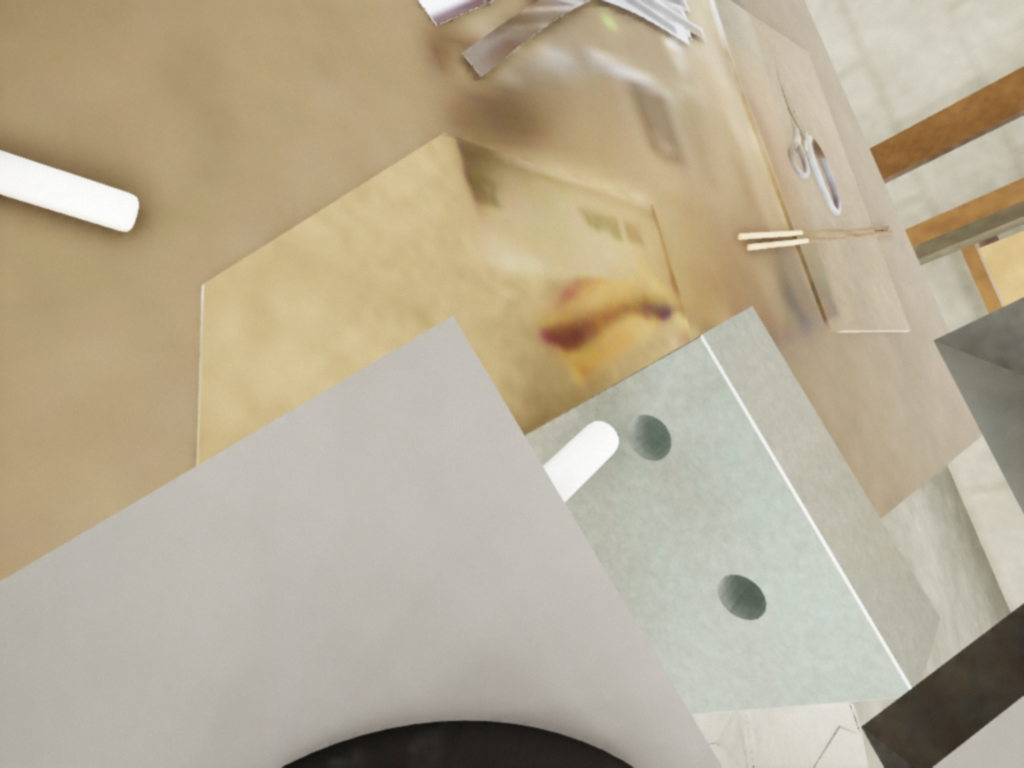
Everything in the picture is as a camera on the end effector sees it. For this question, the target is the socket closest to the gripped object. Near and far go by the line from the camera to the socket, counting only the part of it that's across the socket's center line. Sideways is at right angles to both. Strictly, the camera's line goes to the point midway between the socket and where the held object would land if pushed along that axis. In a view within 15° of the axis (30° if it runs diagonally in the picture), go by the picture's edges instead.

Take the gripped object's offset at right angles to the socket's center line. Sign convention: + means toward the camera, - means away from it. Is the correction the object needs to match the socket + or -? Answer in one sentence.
The correction is +.
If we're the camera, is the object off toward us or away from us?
away from us
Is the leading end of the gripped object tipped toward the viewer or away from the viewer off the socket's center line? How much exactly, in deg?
4.5 degrees toward
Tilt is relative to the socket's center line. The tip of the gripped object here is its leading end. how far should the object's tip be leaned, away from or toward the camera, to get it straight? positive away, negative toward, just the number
+4.5°
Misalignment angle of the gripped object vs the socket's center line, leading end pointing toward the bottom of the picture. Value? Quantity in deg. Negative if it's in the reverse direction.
-6.9
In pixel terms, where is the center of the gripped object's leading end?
(604, 435)
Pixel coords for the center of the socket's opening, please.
(648, 437)
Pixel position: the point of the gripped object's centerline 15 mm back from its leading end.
(580, 458)
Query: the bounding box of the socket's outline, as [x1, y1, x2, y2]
[627, 414, 671, 460]
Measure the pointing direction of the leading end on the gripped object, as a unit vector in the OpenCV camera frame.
[0.59, -0.42, 0.69]
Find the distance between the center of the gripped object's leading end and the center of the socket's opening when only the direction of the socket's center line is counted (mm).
17
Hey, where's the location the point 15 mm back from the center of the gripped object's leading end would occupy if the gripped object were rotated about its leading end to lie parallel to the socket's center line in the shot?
(578, 452)
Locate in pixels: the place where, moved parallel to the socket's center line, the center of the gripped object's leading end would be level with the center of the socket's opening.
(630, 418)
